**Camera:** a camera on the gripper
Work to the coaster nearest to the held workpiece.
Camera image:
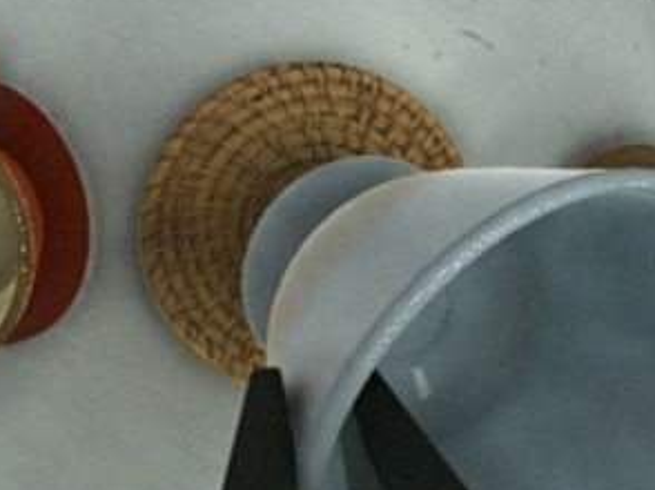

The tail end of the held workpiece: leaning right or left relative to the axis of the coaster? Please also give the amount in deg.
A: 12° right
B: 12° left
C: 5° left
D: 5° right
D
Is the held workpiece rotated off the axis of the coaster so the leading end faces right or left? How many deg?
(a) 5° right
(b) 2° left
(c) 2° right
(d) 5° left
d
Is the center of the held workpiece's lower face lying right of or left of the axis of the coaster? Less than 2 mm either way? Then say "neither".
right
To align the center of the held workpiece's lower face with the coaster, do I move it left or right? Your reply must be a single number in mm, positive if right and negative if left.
-6.6
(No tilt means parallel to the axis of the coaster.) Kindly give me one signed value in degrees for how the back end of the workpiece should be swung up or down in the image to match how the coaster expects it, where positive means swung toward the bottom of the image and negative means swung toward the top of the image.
-6°
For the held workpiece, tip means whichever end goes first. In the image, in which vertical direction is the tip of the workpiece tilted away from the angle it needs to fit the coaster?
Up
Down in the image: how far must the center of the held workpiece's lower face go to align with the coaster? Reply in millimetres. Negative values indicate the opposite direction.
-6.5
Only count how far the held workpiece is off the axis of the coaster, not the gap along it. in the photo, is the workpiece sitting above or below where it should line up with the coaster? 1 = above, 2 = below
2
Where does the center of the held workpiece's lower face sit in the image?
(363, 277)
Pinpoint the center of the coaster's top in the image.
(316, 237)
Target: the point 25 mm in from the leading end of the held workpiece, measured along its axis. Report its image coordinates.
(400, 308)
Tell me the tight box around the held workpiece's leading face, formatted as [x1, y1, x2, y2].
[241, 156, 471, 386]
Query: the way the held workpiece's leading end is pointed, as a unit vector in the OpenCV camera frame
[-0.31, -0.08, 0.95]
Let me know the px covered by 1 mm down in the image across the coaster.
3.2
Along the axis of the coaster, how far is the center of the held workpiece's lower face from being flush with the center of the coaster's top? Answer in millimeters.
Unclear from nearly end-on: roughly 23 to 44 mm. A look from the side would help.
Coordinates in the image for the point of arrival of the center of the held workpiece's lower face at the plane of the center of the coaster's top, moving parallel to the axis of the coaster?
(337, 256)
